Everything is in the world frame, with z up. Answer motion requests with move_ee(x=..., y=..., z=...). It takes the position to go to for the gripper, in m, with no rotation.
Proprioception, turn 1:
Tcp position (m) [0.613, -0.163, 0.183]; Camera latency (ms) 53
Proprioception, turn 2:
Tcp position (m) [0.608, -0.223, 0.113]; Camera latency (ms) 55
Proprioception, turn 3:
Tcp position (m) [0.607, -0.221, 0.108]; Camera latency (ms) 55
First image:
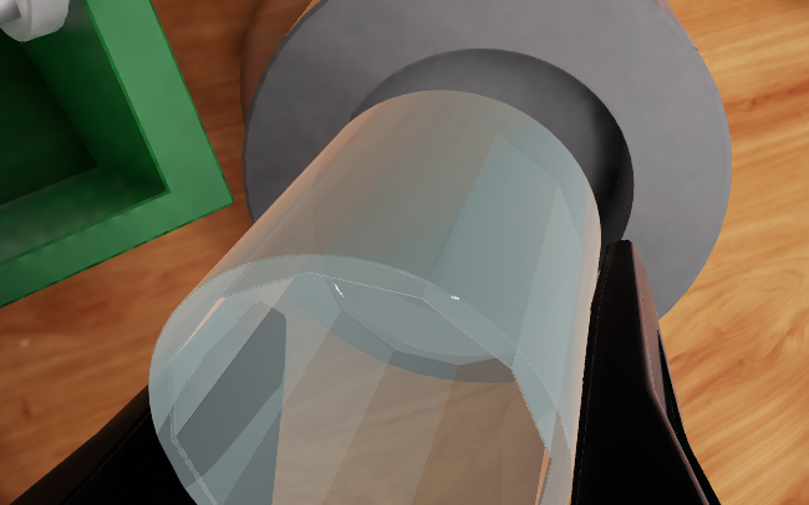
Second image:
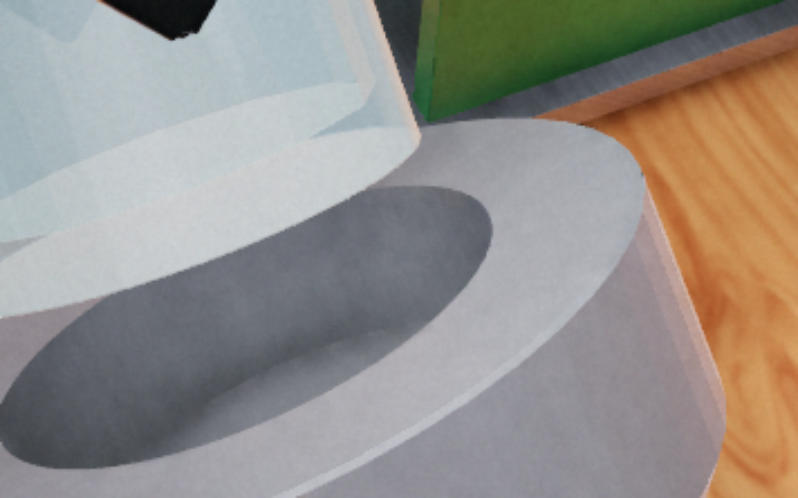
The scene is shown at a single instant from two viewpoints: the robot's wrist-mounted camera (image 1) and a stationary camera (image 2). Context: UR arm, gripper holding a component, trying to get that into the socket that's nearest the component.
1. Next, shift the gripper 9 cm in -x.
move_ee(x=0.517, y=-0.221, z=0.108)
